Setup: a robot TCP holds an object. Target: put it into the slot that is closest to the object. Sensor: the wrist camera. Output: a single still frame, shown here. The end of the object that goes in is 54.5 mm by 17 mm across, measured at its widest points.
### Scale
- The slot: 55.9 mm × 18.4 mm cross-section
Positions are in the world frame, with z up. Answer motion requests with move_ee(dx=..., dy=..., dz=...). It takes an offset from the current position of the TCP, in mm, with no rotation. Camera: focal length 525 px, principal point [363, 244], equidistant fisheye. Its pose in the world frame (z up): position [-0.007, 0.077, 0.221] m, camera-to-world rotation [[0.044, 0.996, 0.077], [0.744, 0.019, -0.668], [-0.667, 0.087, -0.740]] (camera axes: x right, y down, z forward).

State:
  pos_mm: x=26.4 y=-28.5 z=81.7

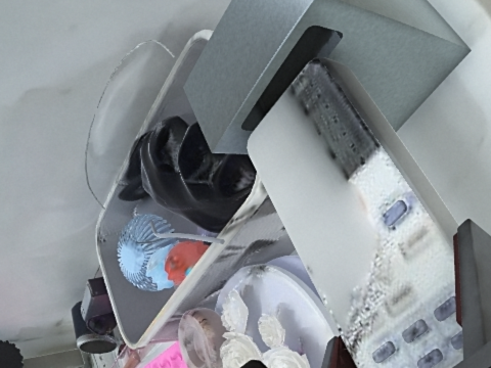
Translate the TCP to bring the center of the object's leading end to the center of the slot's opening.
move_ee(dx=-6.1, dy=5.7, dz=5.0)
